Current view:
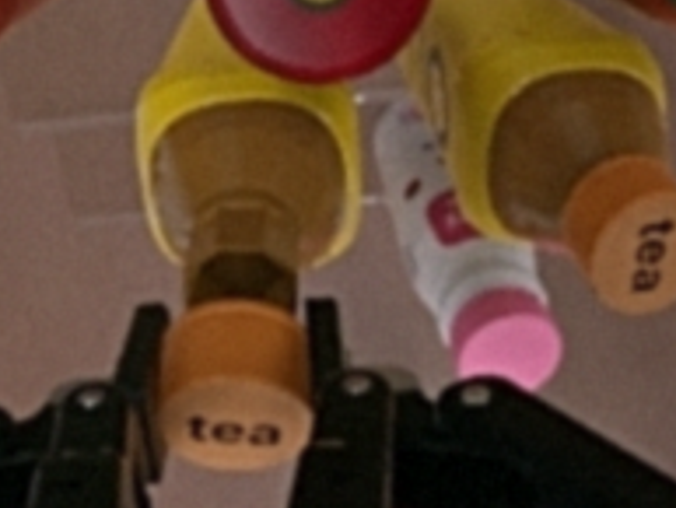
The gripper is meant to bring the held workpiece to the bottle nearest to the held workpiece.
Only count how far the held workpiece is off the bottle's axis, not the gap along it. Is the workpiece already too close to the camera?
No

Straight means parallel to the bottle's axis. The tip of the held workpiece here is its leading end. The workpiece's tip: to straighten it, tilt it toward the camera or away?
Away, by 11°.

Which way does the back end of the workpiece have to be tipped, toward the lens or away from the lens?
Toward the lens
